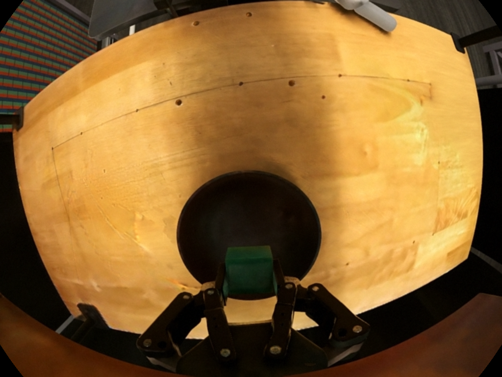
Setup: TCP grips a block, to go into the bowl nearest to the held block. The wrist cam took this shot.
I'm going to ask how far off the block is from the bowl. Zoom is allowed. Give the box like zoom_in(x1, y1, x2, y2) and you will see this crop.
zoom_in(100, 90, 370, 360)
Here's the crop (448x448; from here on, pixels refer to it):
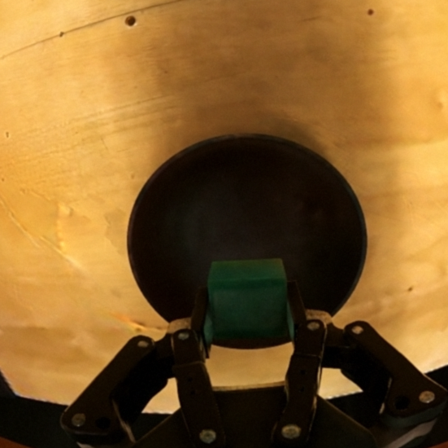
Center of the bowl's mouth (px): (247, 258)
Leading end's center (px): (248, 288)
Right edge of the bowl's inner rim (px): (362, 255)
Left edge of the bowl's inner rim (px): (131, 254)
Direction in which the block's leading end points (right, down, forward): [-0.02, -0.10, 1.00]
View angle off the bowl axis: 28°
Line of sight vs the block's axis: 27°
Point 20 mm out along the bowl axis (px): (247, 273)
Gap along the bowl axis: 35.5 mm
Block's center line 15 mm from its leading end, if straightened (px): (248, 303)
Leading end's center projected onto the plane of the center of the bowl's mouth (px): (248, 259)

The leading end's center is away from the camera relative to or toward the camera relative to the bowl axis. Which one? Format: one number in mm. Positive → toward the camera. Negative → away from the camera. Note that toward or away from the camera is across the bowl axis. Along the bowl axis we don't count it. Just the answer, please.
-0.8

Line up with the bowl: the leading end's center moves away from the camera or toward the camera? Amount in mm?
0.8 mm toward

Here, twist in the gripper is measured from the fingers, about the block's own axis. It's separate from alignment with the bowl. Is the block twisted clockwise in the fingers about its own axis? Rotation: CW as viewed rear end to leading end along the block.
Yes

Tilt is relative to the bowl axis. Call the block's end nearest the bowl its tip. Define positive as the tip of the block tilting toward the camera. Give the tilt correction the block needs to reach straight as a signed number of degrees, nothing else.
6
